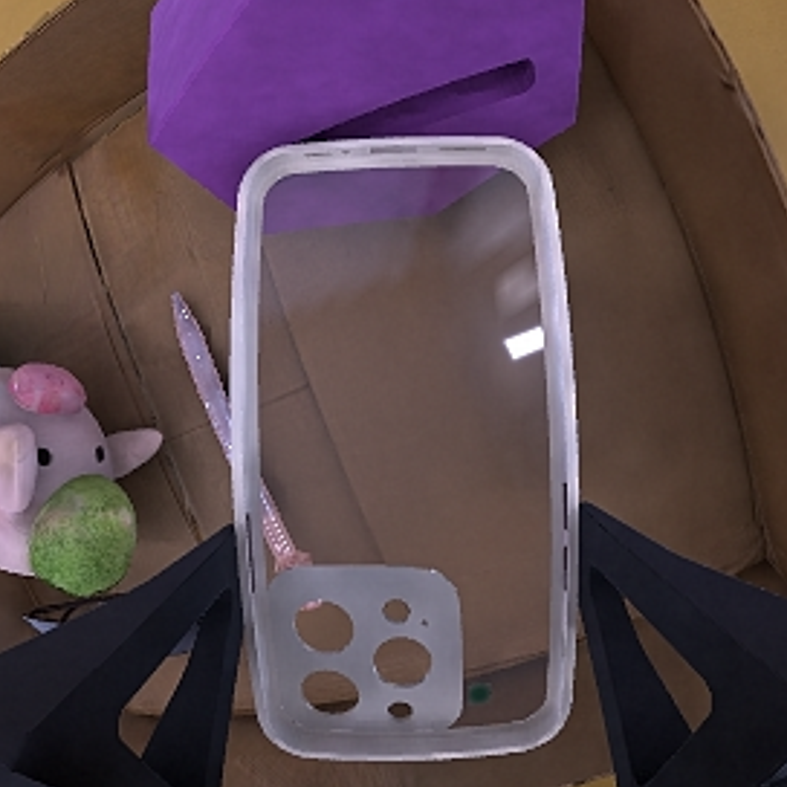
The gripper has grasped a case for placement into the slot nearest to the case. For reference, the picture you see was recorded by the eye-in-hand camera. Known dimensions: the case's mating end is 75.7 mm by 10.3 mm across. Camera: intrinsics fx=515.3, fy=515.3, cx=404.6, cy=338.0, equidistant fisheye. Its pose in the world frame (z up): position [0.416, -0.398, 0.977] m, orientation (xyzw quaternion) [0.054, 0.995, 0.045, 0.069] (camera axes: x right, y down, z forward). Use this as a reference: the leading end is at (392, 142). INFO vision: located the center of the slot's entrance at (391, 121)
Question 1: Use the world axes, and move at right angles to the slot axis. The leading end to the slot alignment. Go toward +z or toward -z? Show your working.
Move to the right ≈ 1.5 mm, along [-0.98, -0.20, -0.05]
Move further from the camera ≈ 3.4 mm, along [-0.01, 0.30, -0.95]
z: 1.5 × -0.05 + 3.4 × -0.95 = -3.3 mm
So: -z
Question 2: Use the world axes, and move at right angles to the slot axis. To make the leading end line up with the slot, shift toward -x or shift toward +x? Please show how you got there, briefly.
Move to the right ≈ 1.5 mm, along [-0.98, -0.20, -0.05]
Move further from the camera ≈ 3.4 mm, along [-0.01, 0.30, -0.95]
x: 1.5 × -0.98 + 3.4 × -0.01 = -1.5 mm
So: -x
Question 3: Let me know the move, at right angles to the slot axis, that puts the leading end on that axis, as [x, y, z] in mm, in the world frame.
[-1.5, 0.7, -3.3]
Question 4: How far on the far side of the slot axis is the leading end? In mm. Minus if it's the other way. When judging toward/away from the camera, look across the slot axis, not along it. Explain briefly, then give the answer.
Leading end at (392, 142), slot at (391, 121)
Gap along the axis ≈ 9.3 mm
Pushed straight in, it lands at (383, 115)
Its miss has a component of 8.0 px nearer to the camera
Scale that way ≈ 2.35 px/mm
Offset = 8.0 / 2.35 = 3.4 mm
So: -3.4
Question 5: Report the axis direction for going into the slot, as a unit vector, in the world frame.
[0.20, -0.93, -0.30]
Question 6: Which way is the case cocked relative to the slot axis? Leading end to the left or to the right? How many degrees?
Right, 14°
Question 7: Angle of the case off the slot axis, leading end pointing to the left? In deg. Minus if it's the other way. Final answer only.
-14
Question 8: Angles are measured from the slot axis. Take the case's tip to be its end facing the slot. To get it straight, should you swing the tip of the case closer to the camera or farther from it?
farther
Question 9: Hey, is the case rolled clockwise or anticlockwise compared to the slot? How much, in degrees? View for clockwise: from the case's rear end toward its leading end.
Clockwise, 13°
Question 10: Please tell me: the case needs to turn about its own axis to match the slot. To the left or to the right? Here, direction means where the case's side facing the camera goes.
Left
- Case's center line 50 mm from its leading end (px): (400, 344)
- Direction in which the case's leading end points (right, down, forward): [-0.04, -0.99, 0.15]
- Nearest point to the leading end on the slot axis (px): (401, 148)
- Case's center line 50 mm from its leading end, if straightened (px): (454, 331)
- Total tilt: 15°
